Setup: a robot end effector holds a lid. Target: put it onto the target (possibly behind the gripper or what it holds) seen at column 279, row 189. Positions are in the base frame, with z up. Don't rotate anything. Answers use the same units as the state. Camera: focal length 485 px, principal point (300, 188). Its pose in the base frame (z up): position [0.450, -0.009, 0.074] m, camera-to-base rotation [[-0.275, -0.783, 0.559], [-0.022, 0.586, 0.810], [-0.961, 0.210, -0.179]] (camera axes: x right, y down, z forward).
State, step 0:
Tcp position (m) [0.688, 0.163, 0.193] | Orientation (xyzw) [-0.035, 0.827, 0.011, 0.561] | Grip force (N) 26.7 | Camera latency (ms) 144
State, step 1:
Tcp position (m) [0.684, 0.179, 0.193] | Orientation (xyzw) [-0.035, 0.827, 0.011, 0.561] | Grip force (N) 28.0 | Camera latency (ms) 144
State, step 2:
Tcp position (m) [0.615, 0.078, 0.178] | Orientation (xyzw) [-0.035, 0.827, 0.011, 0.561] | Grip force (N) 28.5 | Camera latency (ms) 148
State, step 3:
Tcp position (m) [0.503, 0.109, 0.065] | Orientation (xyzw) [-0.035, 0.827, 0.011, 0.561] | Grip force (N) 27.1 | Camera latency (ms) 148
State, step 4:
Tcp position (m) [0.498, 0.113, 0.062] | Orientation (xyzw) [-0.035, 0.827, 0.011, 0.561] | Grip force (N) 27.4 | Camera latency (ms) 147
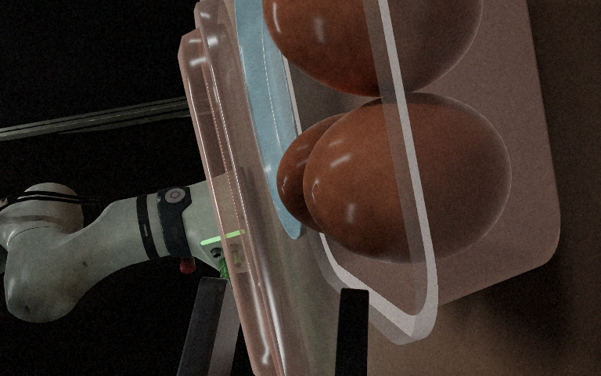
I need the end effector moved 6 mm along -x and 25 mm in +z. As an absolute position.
[0.492, 0.113, 0.087]
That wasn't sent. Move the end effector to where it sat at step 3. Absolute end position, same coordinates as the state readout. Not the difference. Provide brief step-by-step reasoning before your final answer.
Now at [0.498, 0.113, 0.062]
Move by [0.005, -0.004, 0.003]
x: 0.498 + 0.005 = 0.503
y: 0.113 - 0.004 = 0.109
z: 0.062 + 0.003 = 0.065
=> [0.503, 0.109, 0.065]
